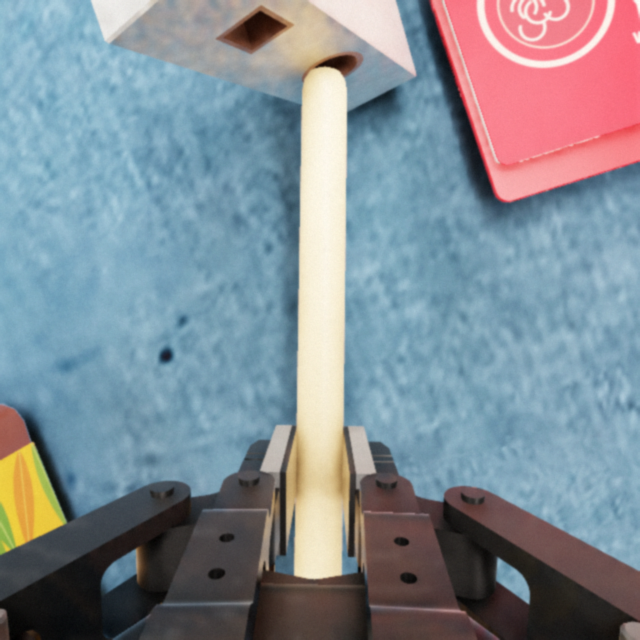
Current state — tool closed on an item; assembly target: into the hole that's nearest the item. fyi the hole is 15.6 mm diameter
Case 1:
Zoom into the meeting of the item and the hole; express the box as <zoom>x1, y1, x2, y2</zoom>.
<zoom>240, 0, 490, 250</zoom>
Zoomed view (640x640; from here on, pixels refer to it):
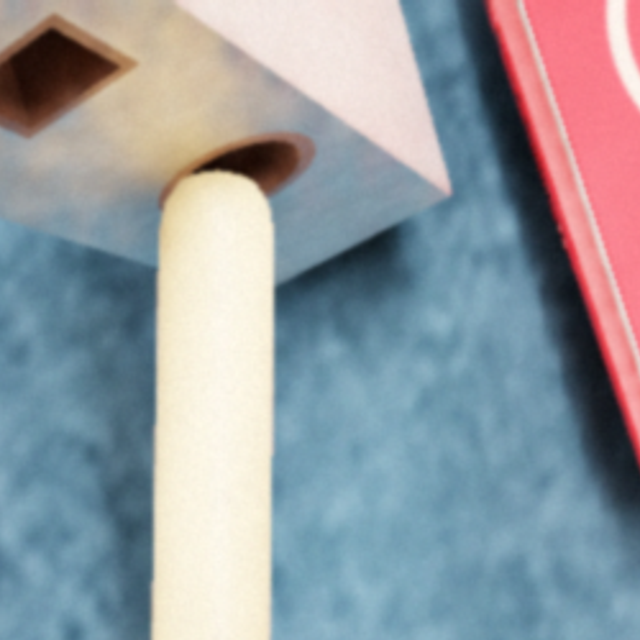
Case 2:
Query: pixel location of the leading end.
[217, 178]
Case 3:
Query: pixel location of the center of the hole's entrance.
[236, 178]
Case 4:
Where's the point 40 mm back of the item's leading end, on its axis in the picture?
[212, 535]
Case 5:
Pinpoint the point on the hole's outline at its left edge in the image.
[174, 203]
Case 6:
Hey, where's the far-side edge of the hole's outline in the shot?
[243, 203]
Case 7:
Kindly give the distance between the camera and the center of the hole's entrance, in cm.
15.9 cm
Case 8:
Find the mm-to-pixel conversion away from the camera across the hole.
3.5
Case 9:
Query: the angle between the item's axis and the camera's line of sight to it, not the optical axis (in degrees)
68.4 degrees
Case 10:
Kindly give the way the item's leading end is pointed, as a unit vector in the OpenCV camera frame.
[0.01, -0.99, -0.11]
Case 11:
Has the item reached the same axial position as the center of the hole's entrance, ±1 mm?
Yes
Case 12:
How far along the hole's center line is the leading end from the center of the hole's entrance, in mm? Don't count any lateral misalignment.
0.8 mm
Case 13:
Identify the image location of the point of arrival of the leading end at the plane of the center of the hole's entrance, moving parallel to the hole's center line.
[215, 171]
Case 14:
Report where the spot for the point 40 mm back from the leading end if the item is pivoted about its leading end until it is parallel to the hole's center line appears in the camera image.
[318, 519]
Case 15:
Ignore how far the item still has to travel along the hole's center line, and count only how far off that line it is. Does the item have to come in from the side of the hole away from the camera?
No
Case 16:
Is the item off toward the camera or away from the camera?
toward the camera
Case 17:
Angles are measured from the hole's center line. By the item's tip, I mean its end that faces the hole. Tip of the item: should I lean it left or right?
Left.
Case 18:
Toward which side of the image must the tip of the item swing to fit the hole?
Left
